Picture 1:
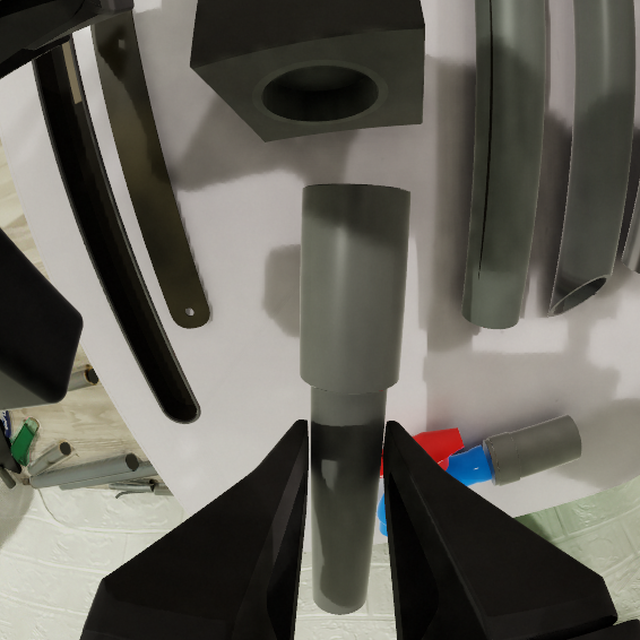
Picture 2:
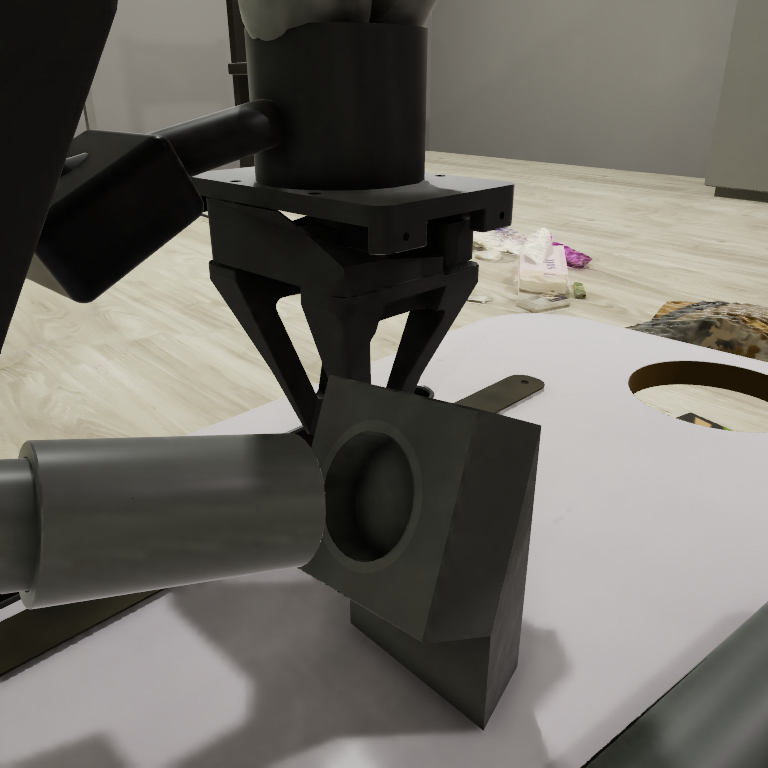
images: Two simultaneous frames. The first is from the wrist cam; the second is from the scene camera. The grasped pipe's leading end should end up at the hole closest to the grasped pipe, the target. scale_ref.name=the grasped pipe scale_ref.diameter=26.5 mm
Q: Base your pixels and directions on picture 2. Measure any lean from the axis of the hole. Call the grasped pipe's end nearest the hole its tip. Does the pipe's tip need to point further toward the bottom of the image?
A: Yes
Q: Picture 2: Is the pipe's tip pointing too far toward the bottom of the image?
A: No
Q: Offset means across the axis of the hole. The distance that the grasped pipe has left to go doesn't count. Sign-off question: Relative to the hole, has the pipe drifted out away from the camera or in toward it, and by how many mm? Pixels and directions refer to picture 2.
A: In toward the camera, 7 mm
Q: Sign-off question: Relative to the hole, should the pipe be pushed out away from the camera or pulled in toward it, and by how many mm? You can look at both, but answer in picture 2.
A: Out away from the camera, 7 mm
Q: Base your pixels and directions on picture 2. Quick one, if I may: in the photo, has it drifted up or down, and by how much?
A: Down, 2 mm
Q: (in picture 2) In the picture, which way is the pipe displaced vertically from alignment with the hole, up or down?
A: Down
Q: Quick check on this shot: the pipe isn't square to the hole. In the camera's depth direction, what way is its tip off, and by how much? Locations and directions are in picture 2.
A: Toward the camera, 9°
